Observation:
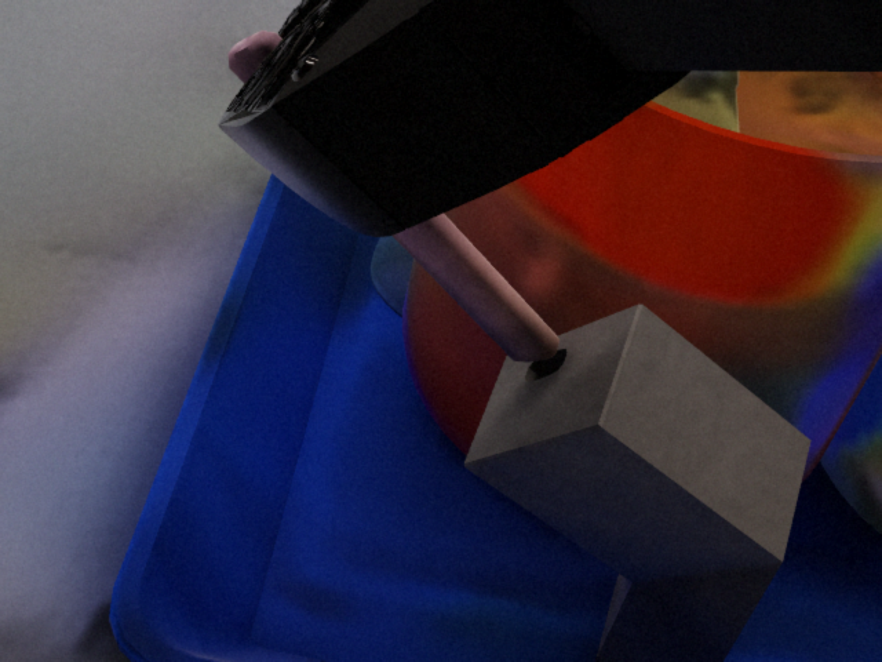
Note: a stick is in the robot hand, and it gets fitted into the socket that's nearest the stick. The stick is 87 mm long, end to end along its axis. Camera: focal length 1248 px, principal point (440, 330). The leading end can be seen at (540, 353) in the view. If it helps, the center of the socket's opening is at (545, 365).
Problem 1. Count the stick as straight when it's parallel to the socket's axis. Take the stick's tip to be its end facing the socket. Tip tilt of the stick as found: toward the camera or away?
As found, the tip is tilted 8.9° away from the camera.
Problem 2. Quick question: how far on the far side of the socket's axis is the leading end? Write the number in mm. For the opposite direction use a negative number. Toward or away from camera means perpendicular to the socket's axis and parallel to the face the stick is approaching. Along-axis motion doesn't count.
-1
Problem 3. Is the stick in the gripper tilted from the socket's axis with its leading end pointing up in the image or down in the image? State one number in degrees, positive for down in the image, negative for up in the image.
7.8
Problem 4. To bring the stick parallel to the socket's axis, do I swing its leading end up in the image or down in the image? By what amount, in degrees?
up, 7.8 degrees
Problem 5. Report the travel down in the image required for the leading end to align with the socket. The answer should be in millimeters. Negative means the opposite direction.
1
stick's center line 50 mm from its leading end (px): (383, 189)
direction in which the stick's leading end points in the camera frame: [0.61, 0.61, 0.50]
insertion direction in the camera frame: [0.75, 0.55, 0.36]
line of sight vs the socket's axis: 64.1 degrees
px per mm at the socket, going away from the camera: 2.1
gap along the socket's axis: 3 mm
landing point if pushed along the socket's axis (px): (551, 362)
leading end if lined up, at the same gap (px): (534, 357)
